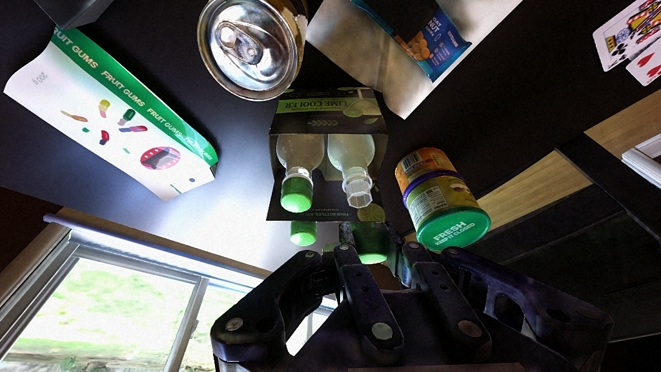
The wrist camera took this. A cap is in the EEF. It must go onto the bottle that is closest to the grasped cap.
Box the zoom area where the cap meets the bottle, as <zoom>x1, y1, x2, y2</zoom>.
<zoom>340, 150, 450, 260</zoom>
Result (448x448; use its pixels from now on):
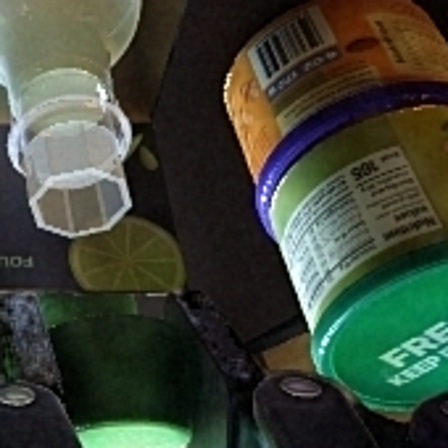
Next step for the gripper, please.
Swing the cap's back end 3° to the right and 12° nearer to the camera, pivoting on its leading end. Move the cap 2 mm further from the camera. Then push it straight on.
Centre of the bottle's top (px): (80, 203)
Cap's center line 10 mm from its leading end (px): (112, 399)
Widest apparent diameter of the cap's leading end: 151 px
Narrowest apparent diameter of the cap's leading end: 55 px
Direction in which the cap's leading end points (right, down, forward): [-0.03, -0.83, 0.55]
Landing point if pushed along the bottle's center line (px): (79, 196)
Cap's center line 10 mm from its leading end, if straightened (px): (115, 394)
